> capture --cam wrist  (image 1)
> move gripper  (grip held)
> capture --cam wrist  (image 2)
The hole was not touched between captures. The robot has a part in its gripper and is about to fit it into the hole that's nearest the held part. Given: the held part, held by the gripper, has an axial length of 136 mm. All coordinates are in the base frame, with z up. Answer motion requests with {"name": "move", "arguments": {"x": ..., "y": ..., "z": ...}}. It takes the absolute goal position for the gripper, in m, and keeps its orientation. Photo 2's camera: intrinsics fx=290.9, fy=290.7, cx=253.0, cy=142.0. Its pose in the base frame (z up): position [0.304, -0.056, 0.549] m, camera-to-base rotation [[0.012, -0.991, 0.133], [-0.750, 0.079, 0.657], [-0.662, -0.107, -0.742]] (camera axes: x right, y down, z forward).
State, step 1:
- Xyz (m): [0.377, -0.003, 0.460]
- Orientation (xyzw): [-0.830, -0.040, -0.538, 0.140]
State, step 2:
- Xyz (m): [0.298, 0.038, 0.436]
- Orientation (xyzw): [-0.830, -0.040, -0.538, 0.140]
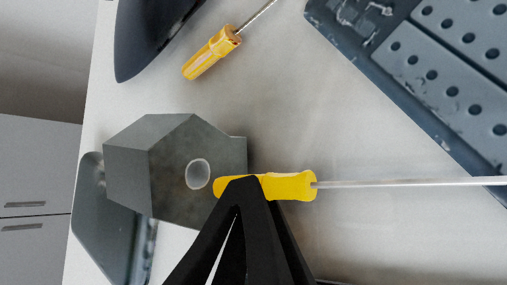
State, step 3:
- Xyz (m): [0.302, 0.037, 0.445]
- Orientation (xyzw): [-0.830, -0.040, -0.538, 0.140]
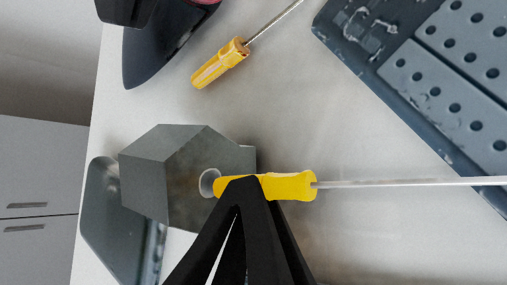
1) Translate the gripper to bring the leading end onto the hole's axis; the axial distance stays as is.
{"name": "move", "arguments": {"x": 0.303, "y": 0.037, "z": 0.444}}
